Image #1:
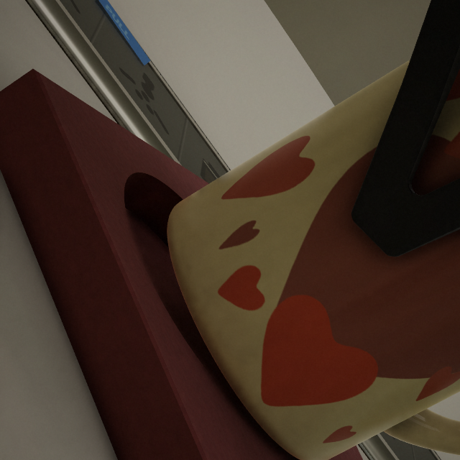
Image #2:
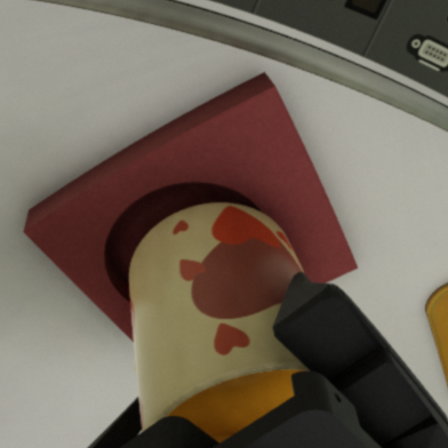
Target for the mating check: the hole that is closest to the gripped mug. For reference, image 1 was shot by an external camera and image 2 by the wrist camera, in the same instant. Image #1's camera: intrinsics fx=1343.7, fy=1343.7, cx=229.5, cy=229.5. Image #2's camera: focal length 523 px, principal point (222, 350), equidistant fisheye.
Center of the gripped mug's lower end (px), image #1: (244, 335)
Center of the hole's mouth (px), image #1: (213, 299)
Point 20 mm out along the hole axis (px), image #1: (274, 261)
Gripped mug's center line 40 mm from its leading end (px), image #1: (370, 263)
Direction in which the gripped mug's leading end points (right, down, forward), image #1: [-0.84, 0.49, 0.23]
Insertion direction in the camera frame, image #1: [-0.82, 0.52, 0.24]
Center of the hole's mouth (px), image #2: (189, 256)
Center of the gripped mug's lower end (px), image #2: (210, 269)
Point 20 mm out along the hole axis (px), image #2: (194, 282)
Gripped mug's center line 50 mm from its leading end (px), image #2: (231, 343)
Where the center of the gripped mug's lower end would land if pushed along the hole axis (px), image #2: (210, 266)
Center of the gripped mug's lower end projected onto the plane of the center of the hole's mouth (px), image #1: (238, 338)
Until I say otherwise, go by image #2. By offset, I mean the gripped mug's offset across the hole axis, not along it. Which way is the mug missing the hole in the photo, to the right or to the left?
It's missing it to the right.
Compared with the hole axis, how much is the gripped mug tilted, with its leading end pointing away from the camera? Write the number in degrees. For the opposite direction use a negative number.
-0.6
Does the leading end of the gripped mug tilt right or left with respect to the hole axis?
Left
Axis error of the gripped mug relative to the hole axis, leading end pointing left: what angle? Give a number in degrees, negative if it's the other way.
1.7
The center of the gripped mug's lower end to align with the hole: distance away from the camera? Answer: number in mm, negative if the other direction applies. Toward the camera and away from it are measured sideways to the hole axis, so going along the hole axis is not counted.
-9.1
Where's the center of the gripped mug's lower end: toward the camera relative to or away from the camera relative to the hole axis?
Away
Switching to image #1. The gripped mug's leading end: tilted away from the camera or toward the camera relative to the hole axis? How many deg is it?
Toward, 0.8°
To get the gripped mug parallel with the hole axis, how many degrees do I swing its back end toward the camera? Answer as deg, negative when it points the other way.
0.8
